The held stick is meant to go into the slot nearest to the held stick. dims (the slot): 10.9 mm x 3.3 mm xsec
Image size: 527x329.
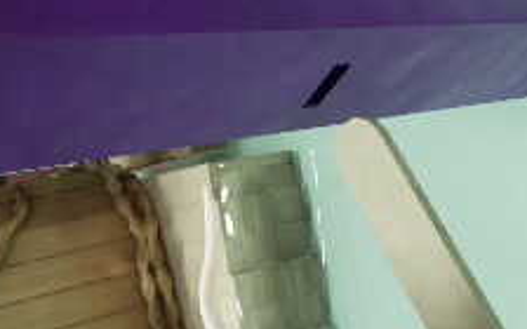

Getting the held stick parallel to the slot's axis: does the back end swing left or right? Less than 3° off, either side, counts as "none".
none
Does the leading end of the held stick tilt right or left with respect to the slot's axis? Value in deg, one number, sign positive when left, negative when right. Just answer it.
+1
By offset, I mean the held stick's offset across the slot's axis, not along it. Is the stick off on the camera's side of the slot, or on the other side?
the camera's side
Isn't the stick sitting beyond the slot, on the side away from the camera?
No
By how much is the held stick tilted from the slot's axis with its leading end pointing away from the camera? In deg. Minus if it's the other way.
0
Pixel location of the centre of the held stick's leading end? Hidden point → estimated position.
(347, 123)
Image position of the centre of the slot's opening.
(326, 86)
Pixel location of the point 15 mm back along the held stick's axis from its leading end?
(398, 212)
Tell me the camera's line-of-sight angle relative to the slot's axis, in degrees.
65
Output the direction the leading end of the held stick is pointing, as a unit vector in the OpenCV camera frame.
[-0.48, -0.78, 0.40]
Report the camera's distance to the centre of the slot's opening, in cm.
12.5 cm
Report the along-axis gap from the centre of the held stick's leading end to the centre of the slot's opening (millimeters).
9
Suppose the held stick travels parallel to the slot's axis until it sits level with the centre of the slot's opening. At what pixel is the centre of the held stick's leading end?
(320, 73)
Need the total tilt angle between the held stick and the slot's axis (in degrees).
1
